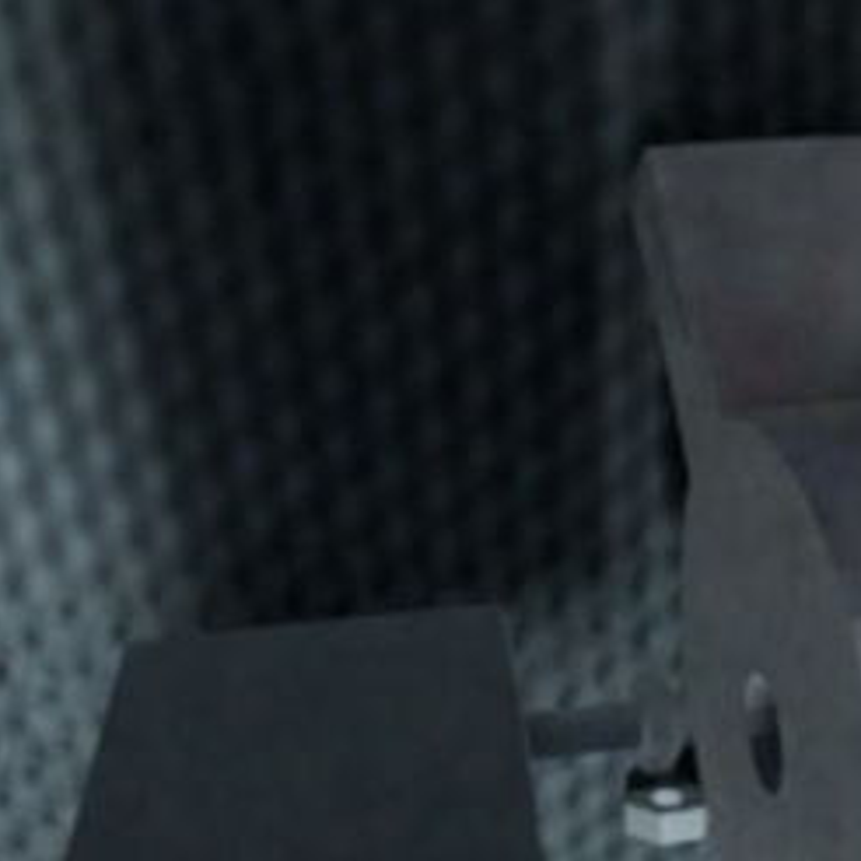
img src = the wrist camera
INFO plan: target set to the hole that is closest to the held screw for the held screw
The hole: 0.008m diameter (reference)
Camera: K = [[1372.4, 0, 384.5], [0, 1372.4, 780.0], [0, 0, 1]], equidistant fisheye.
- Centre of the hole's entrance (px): (763, 734)
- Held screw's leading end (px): (679, 718)
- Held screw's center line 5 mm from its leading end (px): (604, 727)
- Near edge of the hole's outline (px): (781, 732)
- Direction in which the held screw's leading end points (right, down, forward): [0.99, -0.12, -0.01]
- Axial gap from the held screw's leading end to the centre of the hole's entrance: 5 mm
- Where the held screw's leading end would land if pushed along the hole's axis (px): (747, 708)
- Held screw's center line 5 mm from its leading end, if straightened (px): (604, 729)
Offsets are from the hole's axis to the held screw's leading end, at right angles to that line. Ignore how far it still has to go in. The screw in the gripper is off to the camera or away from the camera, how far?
Away from the camera, 3 mm.
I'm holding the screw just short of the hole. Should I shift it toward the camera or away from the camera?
I should shift it toward the camera.
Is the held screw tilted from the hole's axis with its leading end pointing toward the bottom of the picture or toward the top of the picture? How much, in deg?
Down, 1.2°
